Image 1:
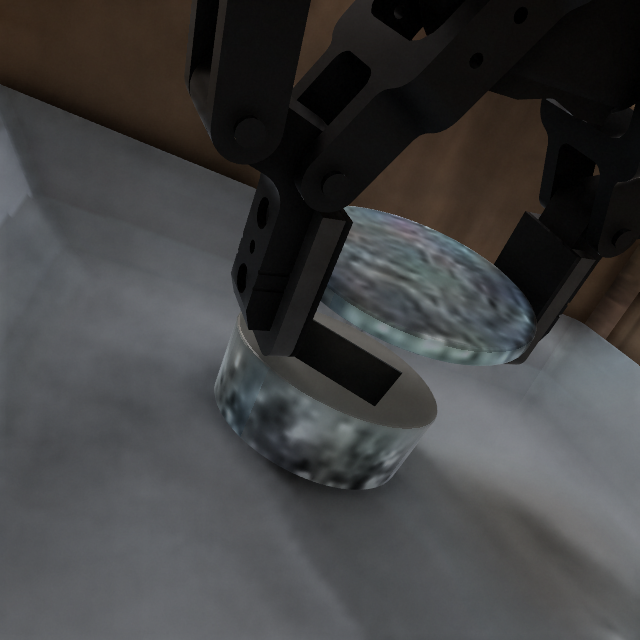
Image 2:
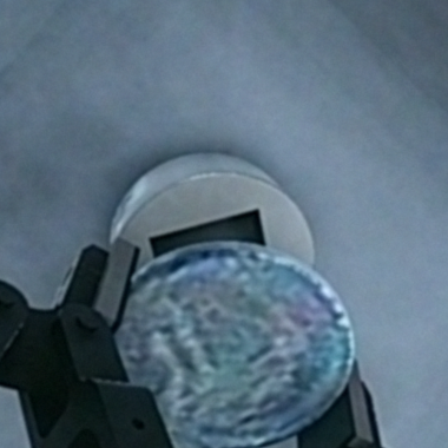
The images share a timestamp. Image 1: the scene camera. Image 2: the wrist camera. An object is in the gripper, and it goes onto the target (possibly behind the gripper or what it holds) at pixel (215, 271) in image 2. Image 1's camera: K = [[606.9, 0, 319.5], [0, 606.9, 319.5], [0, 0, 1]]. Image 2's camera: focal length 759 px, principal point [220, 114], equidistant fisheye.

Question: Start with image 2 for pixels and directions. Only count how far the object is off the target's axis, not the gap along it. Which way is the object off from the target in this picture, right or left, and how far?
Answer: Left, 5.2 mm
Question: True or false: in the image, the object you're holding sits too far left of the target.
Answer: True
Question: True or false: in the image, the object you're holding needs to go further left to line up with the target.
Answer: False
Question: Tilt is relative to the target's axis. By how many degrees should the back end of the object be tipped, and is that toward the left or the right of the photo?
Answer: 12°, toward the right.
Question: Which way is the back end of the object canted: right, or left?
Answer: It's canted left.
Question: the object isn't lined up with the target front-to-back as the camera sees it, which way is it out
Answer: back, away from the camera
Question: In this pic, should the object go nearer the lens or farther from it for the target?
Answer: Nearer
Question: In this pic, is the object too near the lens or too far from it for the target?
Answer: Too far
